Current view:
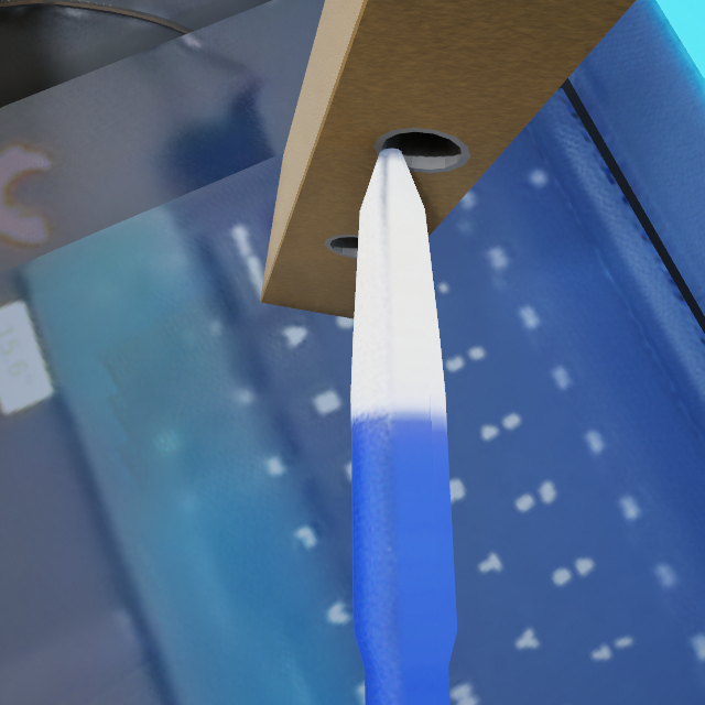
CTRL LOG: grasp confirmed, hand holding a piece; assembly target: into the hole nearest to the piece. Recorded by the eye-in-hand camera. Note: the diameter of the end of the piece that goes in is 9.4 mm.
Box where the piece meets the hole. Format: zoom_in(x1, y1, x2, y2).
zoom_in(180, 60, 560, 440)
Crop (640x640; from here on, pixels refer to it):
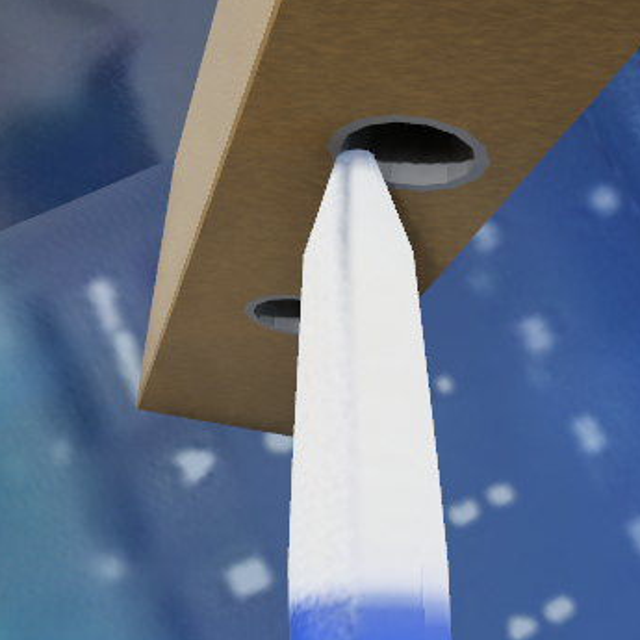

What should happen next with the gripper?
Swing the piece's rear end 8° to the left, pivoting on its leading end. Shift the piece 0.41 cm to the right. Then guide it straight in.

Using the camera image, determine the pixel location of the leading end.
(355, 158)

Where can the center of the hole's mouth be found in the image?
(408, 155)

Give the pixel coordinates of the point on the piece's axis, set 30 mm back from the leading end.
(366, 533)

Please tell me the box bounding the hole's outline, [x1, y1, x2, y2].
[341, 122, 475, 185]

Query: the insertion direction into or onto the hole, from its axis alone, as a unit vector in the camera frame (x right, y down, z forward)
[0.13, -0.97, 0.21]

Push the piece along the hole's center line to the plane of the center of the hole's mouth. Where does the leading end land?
(356, 151)

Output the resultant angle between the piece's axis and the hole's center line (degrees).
8°
